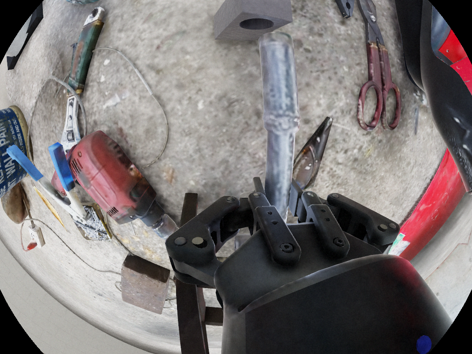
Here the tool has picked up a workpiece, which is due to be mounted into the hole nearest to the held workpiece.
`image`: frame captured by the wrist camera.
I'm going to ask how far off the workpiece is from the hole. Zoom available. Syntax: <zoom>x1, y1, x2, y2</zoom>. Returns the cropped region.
<zoom>160, 0, 360, 200</zoom>
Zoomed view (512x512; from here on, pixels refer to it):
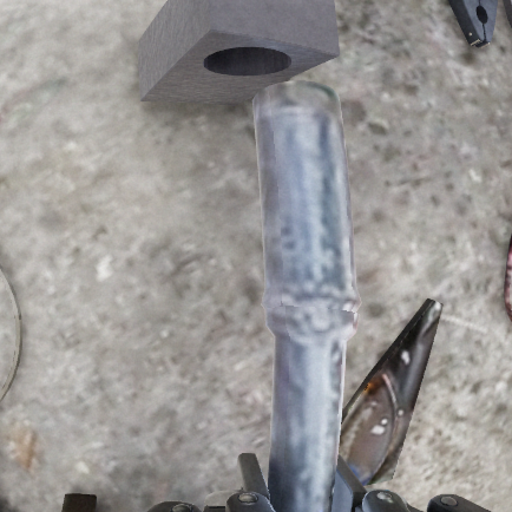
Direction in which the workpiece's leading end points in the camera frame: [-0.05, -0.97, -0.24]
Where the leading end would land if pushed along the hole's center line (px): (293, 60)
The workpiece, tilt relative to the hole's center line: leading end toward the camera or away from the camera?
Away
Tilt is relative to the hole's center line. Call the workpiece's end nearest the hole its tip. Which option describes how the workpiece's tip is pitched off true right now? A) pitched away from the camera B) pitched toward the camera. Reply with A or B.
A
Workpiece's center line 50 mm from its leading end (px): (309, 236)
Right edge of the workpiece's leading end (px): (339, 101)
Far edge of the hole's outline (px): (250, 75)
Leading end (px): (295, 101)
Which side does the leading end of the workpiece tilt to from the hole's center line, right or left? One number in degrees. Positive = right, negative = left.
-3
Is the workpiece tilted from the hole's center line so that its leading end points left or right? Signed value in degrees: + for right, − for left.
-3
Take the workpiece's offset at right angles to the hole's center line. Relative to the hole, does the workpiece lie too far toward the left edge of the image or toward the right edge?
It lies too far toward the right edge.
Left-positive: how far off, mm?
-15.6 mm
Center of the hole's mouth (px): (247, 62)
